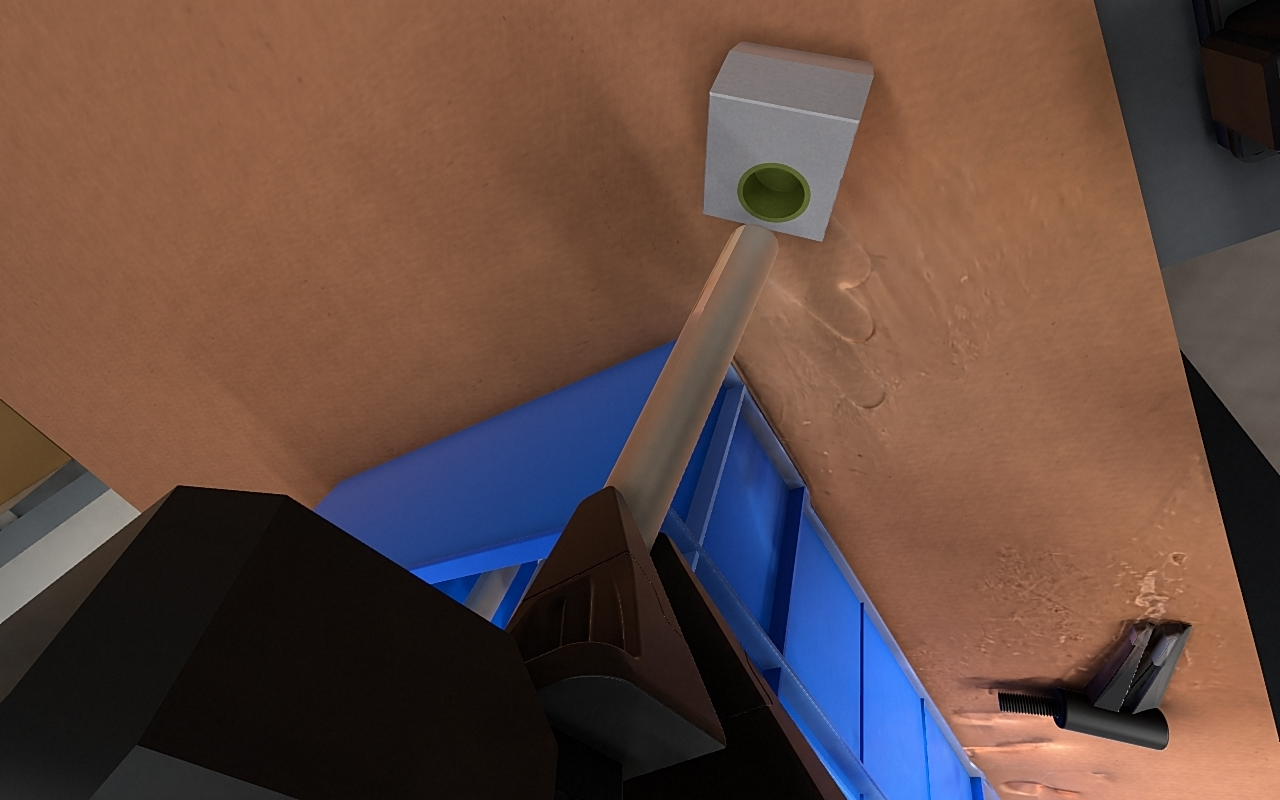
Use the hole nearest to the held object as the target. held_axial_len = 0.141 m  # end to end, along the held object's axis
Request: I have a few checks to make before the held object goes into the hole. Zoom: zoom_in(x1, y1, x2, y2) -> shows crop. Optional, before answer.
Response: zoom_in(590, 100, 870, 380)
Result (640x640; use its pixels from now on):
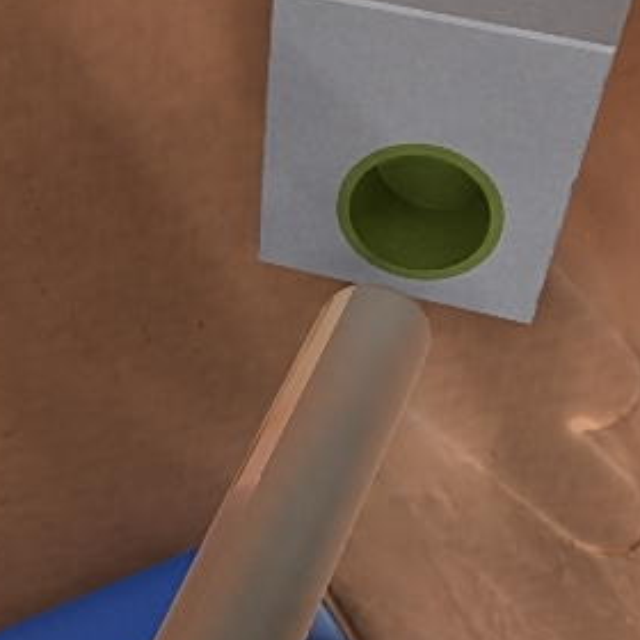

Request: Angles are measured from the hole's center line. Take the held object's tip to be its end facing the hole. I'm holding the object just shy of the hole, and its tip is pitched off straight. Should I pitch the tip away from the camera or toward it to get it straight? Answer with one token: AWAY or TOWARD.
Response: TOWARD

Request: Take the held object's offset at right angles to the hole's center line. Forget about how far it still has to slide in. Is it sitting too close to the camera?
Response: No

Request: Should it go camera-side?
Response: Yes.

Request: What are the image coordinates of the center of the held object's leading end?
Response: (377, 325)

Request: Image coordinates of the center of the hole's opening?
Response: (418, 215)

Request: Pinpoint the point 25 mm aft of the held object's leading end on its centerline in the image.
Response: (327, 432)

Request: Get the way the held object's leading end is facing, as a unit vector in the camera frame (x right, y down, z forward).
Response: [0.39, -0.77, 0.50]

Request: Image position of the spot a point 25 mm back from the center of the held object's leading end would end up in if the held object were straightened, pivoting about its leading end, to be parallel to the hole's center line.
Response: (332, 445)

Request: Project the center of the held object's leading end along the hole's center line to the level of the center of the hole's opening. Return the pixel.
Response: (415, 223)
